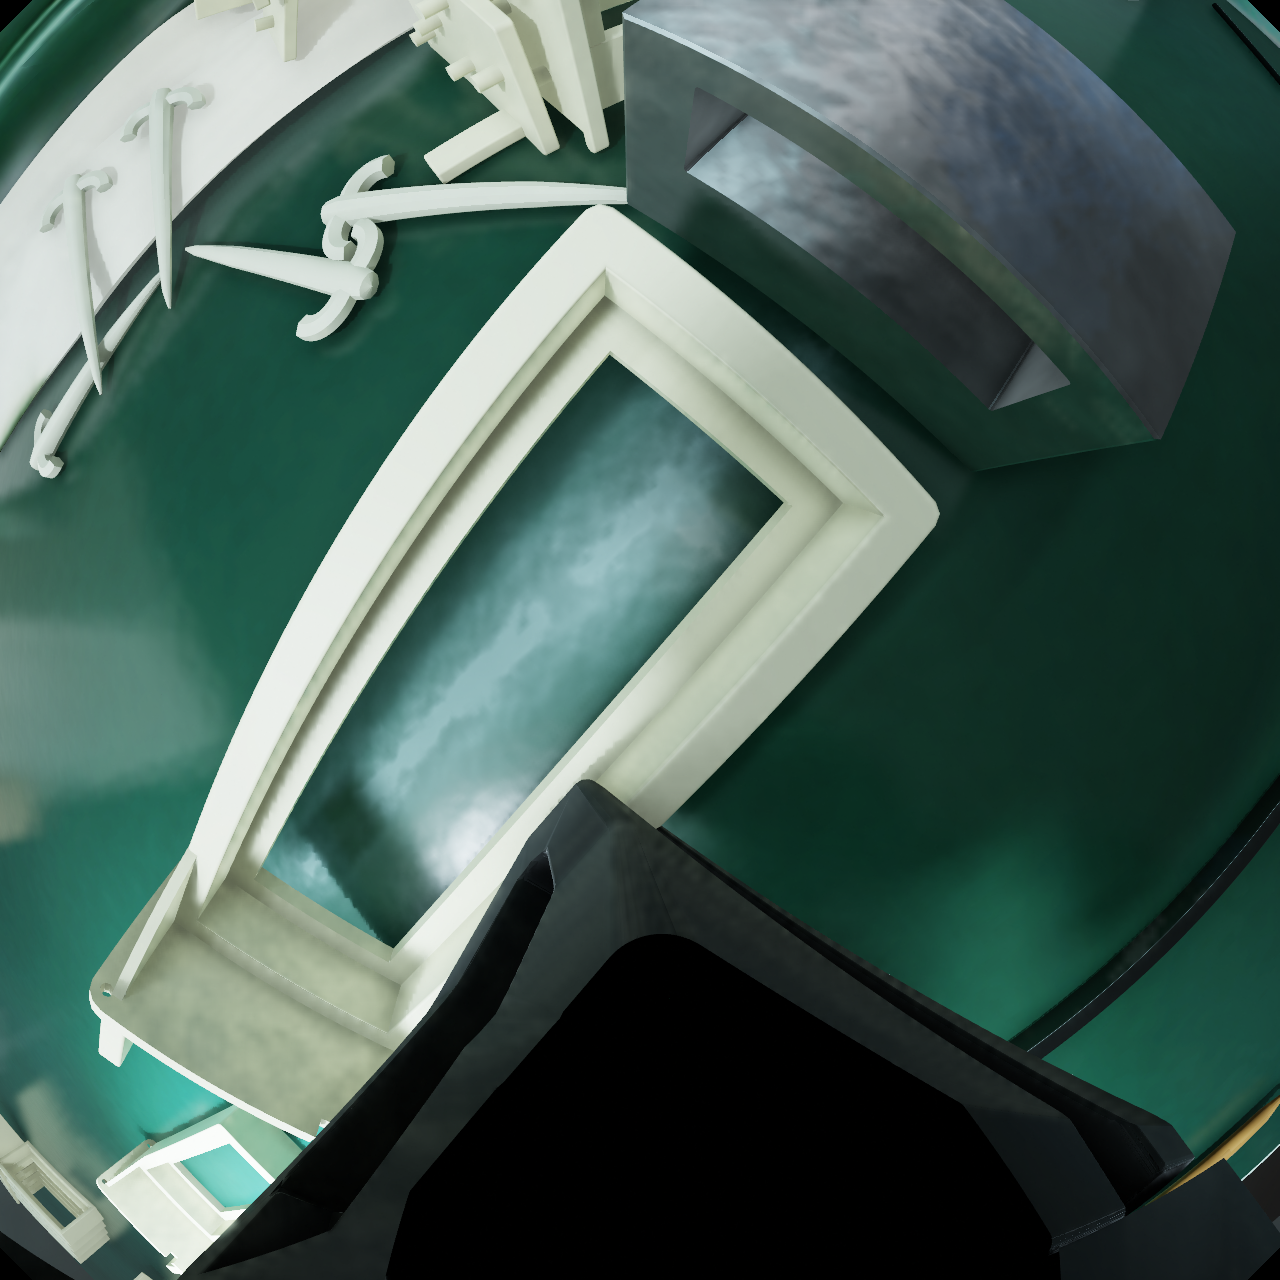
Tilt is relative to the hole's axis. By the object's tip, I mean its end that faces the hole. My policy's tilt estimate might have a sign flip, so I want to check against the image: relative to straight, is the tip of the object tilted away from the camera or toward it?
The tip is tilted toward the camera.

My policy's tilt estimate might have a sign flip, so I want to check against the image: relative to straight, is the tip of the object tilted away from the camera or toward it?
The tip is tilted toward the camera.

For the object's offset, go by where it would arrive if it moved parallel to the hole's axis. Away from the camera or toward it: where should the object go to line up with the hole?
Toward it

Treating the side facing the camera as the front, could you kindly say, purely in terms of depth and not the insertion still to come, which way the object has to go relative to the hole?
Toward the front

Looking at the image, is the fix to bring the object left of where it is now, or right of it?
The fix is to bring it right.

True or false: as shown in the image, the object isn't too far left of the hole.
False

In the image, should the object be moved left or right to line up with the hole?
Right

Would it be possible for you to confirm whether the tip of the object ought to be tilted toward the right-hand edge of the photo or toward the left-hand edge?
It ought to be tilted toward the left-hand edge.
